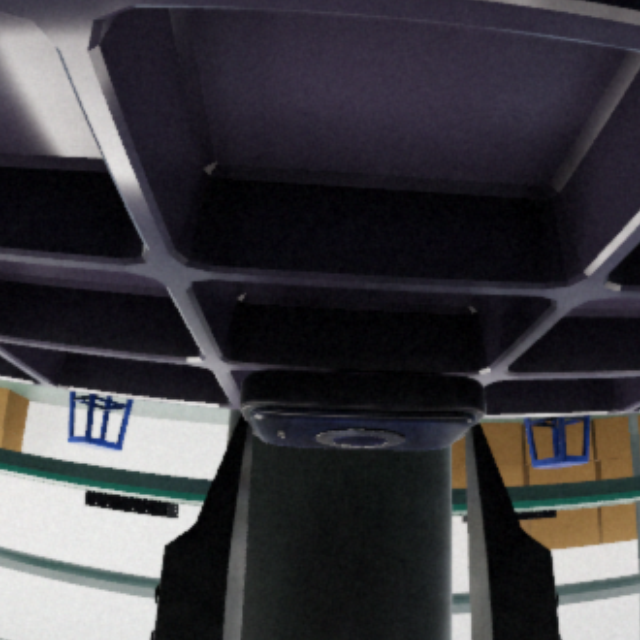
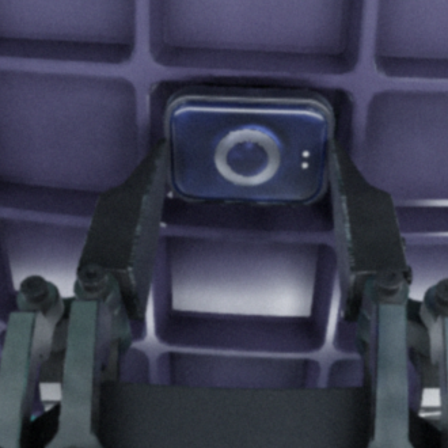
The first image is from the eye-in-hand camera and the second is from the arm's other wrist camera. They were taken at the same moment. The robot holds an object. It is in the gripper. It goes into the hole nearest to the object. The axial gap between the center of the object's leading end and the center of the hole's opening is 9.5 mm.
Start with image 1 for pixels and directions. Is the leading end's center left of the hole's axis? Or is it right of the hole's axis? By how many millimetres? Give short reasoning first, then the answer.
Leading end at (360, 395), hole at (364, 340)
Gap along the axis ≈ 9.5 mm
Pushed straight in, it lands at (361, 356)
Its miss has a component of 3.1 px left
Scale that way ≈ 4.51 px/mm
Offset = 3.1 / 4.51 = 0.7 mm
So: Left, 0.7 mm
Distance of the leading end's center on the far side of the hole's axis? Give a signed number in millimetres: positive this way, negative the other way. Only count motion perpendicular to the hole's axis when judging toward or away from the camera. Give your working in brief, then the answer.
Image 1: leading end at (360, 395), hole at (364, 340)
Image 2: leading end at (248, 142), hole at (248, 162)
Let g be the gap along the axis, d the offset away from image 1's camera, and s the offset to the right in image 1
s ≈ -0.7 mm
In image 1 it looks 12.8 mm out along the axis: 0.95 g + 0.3 d = 12.8
In image 2 it looks -6.5 mm out along the axis: 0.46 g - 0.88 d + 0.08 s = -6.5
Solving: g = 9.6 mm, d = 12.3 mm
So: +12.3
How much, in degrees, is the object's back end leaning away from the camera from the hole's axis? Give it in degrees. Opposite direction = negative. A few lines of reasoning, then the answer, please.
If it were straight, the object would be seen about 78° from end-on
It's seen about 74° from end-on
Its back end leans 78 - 74 = 4° closer to the camera, so its leading end points farther from the camera
So: -4
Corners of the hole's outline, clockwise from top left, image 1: (182, 277), (565, 297), (484, 376), (222, 364)
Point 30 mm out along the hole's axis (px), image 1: (362, 481)
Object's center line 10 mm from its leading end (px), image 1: (360, 438)
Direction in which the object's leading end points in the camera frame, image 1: [0.00, -0.84, 0.55]
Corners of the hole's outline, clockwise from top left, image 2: (147, 79), (357, 89), (339, 235), (150, 225)
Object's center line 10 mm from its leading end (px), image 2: (247, 158)
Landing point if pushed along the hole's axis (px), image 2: (249, 129)
